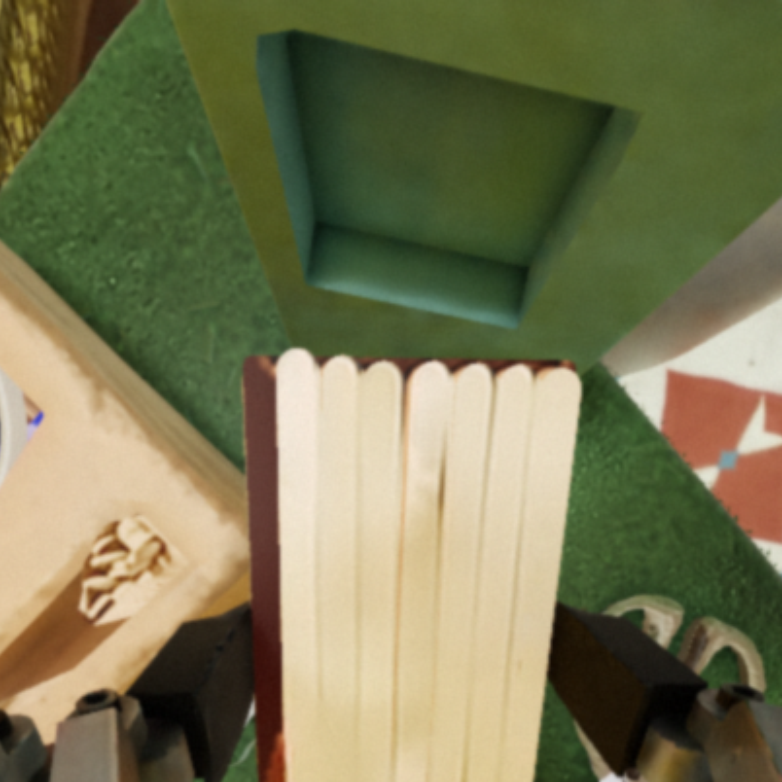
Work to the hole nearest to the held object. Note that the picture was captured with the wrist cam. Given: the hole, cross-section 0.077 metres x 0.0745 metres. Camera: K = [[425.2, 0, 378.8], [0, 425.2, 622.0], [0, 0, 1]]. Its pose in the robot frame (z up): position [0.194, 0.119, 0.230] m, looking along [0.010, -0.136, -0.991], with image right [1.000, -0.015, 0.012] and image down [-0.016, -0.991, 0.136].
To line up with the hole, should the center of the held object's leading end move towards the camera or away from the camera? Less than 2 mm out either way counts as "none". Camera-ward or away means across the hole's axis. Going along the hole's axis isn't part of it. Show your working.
Leading end at (398, 400), hole at (425, 225)
Gap along the axis ≈ 43.9 mm
Pushed straight in, it lands at (427, 236)
Its miss has a component of 10.1 px away from the camera
Scale that way ≈ 2.85 px/mm
Offset = 10.1 / 2.85 = 3.5 mm
Final answer: Towards
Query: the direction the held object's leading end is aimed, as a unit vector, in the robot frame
[0.01, 1.00, 0.09]
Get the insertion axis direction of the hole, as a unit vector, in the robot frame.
[0.19, 0.98, 0.00]
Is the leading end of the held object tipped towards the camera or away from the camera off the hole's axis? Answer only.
Towards
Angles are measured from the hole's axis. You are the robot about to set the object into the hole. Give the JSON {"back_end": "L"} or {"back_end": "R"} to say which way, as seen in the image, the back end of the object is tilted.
{"back_end": "R"}
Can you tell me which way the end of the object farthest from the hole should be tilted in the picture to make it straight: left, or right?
Left
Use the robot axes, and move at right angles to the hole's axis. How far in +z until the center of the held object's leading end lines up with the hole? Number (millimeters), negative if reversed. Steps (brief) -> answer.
Move right ≈ -1.1 mm, along [0.98, -0.19, -0.01]
Move away from the camera ≈ -3.6 mm, along [-0.01, 0.00, -1.00]
z: -1.1 × -0.01 + -3.6 × -1.0 = 3.6 mm
Final answer: 3.6
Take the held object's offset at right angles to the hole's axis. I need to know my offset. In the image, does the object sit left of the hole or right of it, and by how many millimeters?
Right of it, 1.1 mm
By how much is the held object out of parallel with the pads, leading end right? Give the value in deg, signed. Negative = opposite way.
0
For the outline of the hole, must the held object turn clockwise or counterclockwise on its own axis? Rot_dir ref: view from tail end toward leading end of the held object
Counterclockwise
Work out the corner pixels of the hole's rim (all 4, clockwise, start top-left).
(243, 17), (650, 114), (516, 329), (305, 284)
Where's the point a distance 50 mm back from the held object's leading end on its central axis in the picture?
(397, 570)
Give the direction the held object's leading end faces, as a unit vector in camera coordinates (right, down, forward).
[0.00, -0.97, -0.23]
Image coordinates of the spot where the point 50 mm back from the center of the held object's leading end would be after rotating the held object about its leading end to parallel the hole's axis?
(368, 569)
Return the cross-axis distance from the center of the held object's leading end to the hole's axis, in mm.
3.7 mm
